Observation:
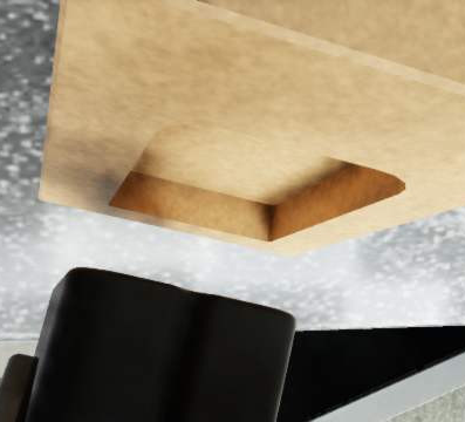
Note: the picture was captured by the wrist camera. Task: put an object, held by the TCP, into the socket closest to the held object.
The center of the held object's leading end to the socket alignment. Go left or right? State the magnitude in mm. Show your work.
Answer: Leading end at (157, 296), socket at (233, 196)
Gap along the axis ≈ 21.4 mm
Pushed straight in, it lands at (174, 201)
Its miss has a component of 56.8 px left
Scale that way ≈ 4.67 px/mm
Offset = 56.8 / 4.67 = 12.2 mm
=> 12.2 mm right
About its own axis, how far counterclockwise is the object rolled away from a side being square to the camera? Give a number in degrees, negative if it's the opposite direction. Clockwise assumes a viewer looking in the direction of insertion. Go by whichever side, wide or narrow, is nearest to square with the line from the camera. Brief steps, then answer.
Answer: Across its leading end, its midline runs from (61, 274) to (247, 316)
Square to the camera, that would run from (62, 276) to (252, 315)
So it's rolled about 12° clockwise
=> -12
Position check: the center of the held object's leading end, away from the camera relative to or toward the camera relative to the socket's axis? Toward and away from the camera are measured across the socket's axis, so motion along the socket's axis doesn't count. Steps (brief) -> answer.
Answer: Leading end at (157, 296), socket at (233, 196)
Gap along the axis ≈ 21.4 mm
Pushed straight in, it lands at (174, 201)
Its miss has a component of 14.3 px away from the camera
Scale that way ≈ 1.26 px/mm
Offset = 14.3 / 1.26 = 11.3 mm
=> away
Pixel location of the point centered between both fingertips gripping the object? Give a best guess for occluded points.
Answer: (127, 411)
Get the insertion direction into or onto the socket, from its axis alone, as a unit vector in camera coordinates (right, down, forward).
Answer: [0.17, -0.95, 0.24]
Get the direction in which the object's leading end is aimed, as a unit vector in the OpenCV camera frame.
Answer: [0.19, -0.95, 0.23]
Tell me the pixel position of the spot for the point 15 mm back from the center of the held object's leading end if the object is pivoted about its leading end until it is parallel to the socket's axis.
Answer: (144, 367)
